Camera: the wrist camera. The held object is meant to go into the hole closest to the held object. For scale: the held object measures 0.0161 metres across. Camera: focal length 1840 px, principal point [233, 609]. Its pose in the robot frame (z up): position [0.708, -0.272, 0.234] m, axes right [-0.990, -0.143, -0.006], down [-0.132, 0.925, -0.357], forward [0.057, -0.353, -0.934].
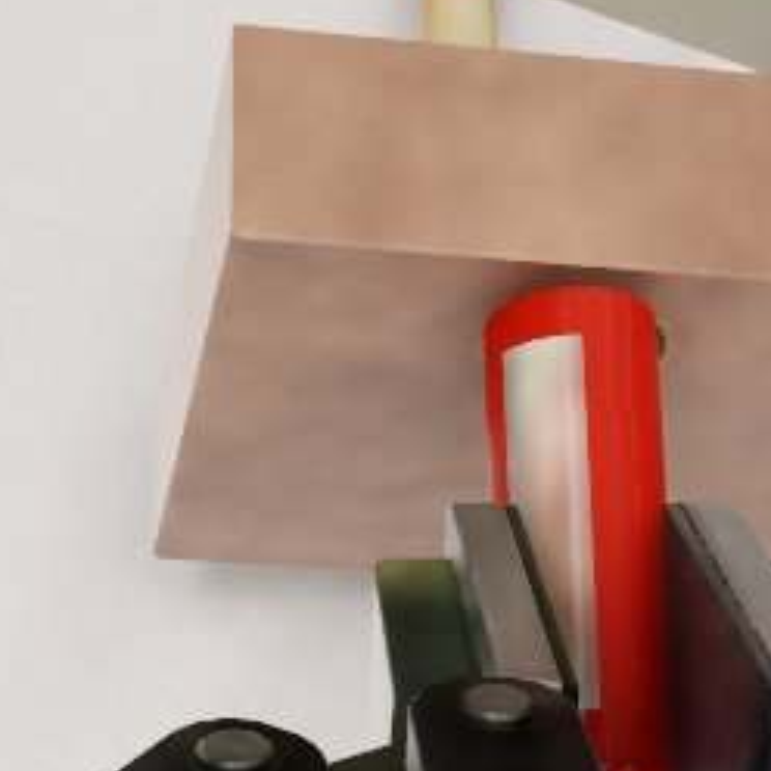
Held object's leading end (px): [568, 323]
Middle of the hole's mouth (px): [573, 351]
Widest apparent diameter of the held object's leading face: 172 px
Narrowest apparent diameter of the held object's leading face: 73 px
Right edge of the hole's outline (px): [666, 343]
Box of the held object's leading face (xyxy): [483, 284, 654, 359]
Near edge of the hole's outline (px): [571, 306]
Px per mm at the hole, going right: 10.2
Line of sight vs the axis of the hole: 62 deg
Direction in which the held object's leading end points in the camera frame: [0.01, -0.96, 0.29]
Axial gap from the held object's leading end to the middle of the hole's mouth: 2 mm
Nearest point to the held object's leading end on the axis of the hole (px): [574, 366]
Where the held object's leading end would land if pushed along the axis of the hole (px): [567, 308]

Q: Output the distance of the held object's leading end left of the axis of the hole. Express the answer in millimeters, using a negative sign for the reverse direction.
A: 0

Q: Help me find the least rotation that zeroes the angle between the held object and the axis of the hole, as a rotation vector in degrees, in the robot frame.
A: [4, 1, 0]

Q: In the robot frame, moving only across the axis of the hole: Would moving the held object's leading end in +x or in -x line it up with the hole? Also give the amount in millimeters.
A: -x, 2 mm

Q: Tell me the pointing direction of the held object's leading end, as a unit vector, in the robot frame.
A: [0.13, -0.99, 0.07]

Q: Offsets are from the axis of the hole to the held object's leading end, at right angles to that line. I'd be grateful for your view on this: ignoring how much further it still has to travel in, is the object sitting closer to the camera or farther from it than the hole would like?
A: closer

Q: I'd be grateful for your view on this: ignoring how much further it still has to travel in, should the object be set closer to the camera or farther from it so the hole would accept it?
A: farther

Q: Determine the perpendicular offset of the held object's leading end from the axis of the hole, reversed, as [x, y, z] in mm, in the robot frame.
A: [-2.0, -0.3, -8.4]

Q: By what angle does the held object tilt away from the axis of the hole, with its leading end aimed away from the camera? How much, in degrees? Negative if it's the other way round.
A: -4

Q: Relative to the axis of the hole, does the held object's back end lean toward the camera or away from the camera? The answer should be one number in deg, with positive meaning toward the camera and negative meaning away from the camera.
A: -4

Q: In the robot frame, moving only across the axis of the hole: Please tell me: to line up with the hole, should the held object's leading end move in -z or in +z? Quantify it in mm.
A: -z, 8 mm
